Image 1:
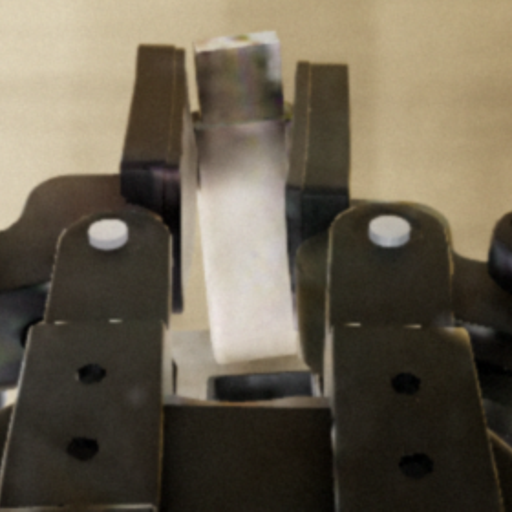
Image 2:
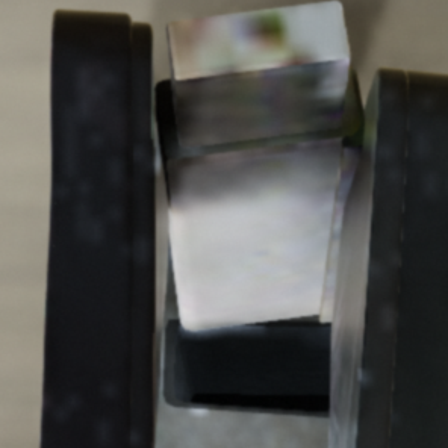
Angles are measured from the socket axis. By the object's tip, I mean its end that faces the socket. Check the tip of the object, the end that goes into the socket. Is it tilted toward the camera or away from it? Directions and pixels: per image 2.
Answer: Toward the camera

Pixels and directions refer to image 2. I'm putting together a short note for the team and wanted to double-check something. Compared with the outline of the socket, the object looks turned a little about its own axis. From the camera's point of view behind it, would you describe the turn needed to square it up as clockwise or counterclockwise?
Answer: Clockwise

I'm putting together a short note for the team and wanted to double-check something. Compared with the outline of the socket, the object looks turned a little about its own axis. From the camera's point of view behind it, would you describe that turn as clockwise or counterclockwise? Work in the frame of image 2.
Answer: Counterclockwise

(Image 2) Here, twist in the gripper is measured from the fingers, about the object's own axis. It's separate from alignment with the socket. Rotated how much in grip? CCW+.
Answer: +9.4°

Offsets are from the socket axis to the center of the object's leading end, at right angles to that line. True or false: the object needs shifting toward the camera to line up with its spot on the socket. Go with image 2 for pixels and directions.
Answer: True

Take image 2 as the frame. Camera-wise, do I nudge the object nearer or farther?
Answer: nearer
